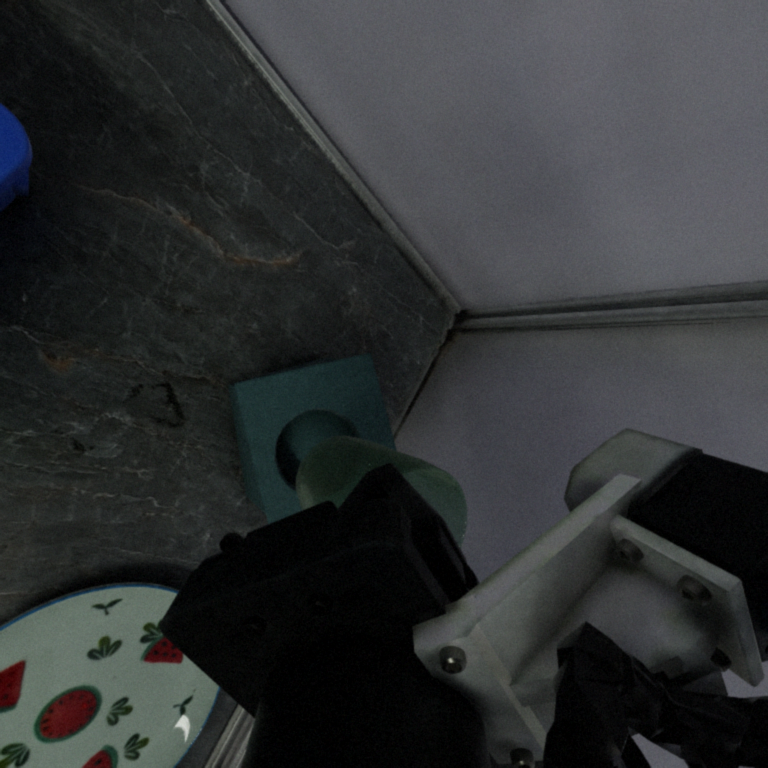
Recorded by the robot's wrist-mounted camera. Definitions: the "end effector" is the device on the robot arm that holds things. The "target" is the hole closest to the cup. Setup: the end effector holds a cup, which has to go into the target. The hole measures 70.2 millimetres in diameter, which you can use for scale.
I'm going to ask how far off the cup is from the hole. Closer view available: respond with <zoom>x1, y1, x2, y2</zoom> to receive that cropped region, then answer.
<zoom>240, 370, 430, 560</zoom>
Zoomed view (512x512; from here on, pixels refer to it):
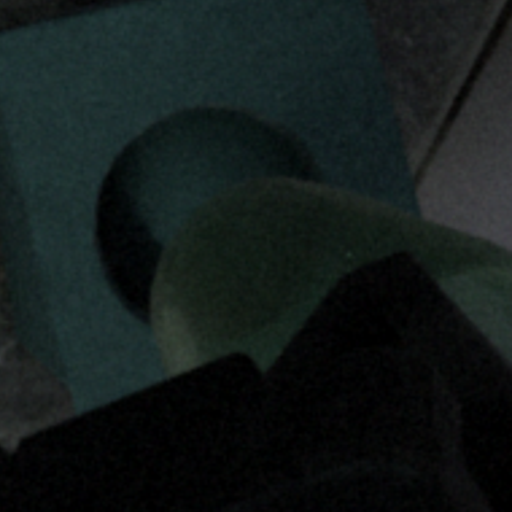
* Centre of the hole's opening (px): [216, 221]
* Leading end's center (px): [255, 281]
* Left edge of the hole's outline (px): [92, 223]
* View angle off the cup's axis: 35 degrees
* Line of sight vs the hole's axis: 5 degrees
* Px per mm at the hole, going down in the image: 3.4

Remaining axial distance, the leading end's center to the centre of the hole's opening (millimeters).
Hard to tell when looking along the axis: probably 21 to 54 mm. A look from the side would help.
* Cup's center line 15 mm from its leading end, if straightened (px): [262, 288]
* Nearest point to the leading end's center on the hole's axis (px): [224, 227]

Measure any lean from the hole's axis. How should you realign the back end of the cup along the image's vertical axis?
Tilt it up

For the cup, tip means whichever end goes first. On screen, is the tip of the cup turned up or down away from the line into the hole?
up

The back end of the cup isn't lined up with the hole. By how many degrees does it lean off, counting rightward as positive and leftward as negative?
+19°

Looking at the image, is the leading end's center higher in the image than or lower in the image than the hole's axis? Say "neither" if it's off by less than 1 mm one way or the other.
Lower

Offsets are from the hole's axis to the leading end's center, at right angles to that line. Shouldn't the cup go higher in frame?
Yes
